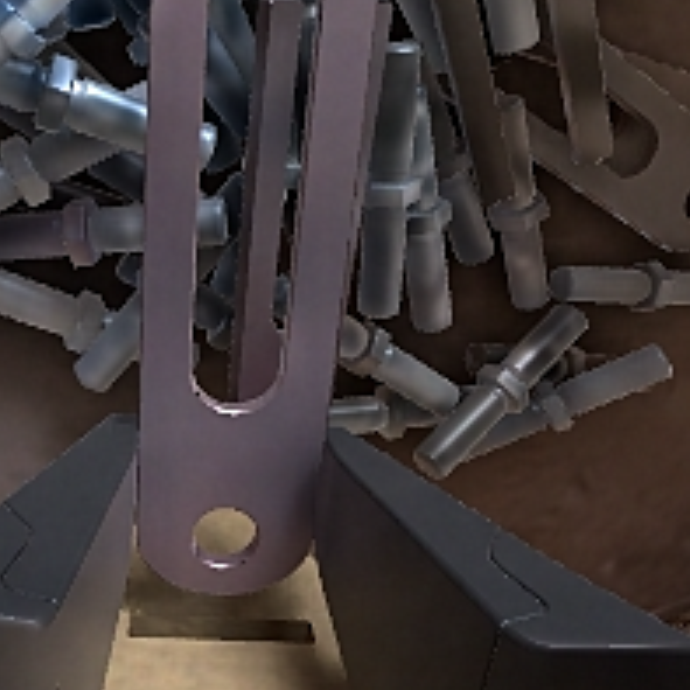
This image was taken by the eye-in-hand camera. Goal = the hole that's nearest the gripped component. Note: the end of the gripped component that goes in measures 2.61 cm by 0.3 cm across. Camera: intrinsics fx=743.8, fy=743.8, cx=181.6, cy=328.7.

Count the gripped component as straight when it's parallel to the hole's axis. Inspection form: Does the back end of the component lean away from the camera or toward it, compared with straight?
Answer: The back end leans 2° away from the camera.
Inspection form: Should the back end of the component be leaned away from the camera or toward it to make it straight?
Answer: The back end should be leaned 2° toward the camera.
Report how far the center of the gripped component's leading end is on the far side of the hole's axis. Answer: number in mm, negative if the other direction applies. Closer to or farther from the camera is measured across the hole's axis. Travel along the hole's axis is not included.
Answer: 1.9
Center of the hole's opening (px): (221, 628)
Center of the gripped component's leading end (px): (220, 590)
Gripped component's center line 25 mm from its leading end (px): (231, 438)
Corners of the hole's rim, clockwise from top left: (129, 614), (310, 621), (316, 643), (127, 637)
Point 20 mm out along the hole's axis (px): (232, 514)
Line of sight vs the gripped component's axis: 53°
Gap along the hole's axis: 5.4 mm
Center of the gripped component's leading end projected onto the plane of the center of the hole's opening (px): (217, 619)
